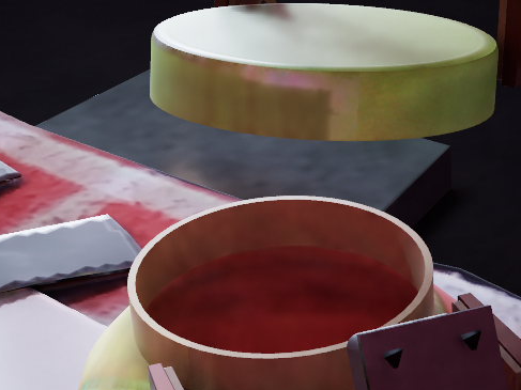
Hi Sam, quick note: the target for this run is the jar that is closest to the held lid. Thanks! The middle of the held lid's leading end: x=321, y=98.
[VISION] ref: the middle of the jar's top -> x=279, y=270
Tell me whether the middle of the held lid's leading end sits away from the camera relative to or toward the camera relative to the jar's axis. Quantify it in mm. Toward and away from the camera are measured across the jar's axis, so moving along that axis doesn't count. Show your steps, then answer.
Bottom at x=321, y=98, jar at x=279, y=270
Gap along the axis ≈ 44.7 mm
Pushed straight on, it lands at x=329, y=252
Its miss has a component of 14.7 px away from the camera
Scale that way ≈ 2.03 px/mm
Offset = 14.7 / 2.03 = 7.2 mm
So: away, 7.2 mm
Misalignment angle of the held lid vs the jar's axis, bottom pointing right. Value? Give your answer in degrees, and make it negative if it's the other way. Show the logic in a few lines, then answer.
Bottom at x=321, y=98
10 mm back along its center line: x=323, y=58
If it were straight, that would be at x=318, y=61
The difference has a component of 4.4 px right
At about 4.12 px/mm, that's 4.4 / 4.12 = 1.1 mm
Its top leans asin(1.1 / 10) = 6° that way, so its bottom points left
So: -6
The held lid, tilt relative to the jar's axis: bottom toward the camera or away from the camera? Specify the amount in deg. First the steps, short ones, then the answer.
If it were straight, the held lid would be seen about 64° from end-on
It's seen about 77° from end-on
Its top leans 77 - 64 = 13° away from the camera, so its bottom points toward the camera
So: toward, 13°
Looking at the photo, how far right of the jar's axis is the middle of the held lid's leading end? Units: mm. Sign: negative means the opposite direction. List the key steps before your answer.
Bottom at x=321, y=98, jar at x=279, y=270
Gap along the axis ≈ 44.7 mm
Pushed straight on, it lands at x=329, y=252
Its miss has a component of 51.7 px right
Scale that way ≈ 3.89 px/mm
Offset = 51.7 / 3.89 = 13.3 mm
So: 13.3
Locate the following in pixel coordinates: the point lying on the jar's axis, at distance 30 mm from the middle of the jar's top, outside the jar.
x=271, y=168
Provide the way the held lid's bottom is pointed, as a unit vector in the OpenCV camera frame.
[-0.02, 0.95, 0.31]
